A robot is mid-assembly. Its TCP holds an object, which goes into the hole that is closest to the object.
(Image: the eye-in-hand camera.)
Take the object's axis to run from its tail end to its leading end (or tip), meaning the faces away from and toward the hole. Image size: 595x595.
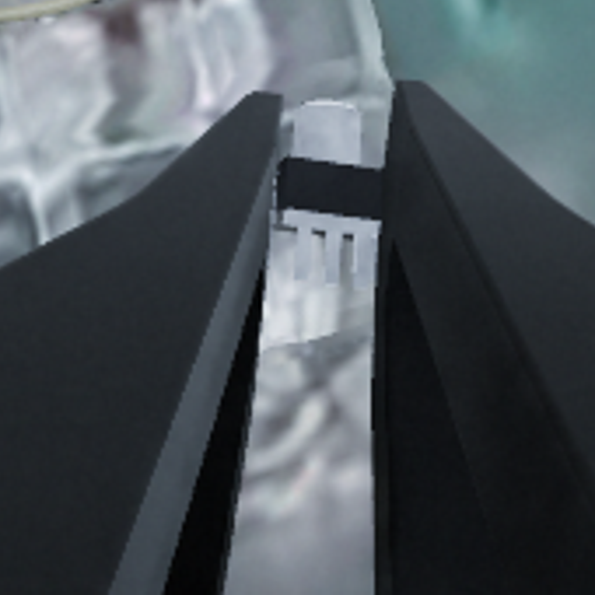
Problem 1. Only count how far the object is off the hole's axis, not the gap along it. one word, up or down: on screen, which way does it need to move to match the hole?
up
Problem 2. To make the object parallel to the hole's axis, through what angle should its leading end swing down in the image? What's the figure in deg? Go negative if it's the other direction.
+1
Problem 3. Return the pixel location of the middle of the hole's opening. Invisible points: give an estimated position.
(332, 198)
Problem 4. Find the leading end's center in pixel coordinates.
(308, 209)
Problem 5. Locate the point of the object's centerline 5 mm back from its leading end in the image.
(323, 199)
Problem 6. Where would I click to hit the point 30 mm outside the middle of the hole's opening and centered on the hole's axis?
(439, 123)
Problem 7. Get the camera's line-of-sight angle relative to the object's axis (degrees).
19
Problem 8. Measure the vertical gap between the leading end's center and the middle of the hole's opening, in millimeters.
9.4
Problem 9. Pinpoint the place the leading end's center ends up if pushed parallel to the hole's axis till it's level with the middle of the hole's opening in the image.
(282, 227)
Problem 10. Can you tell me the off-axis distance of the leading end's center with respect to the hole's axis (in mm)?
6.2
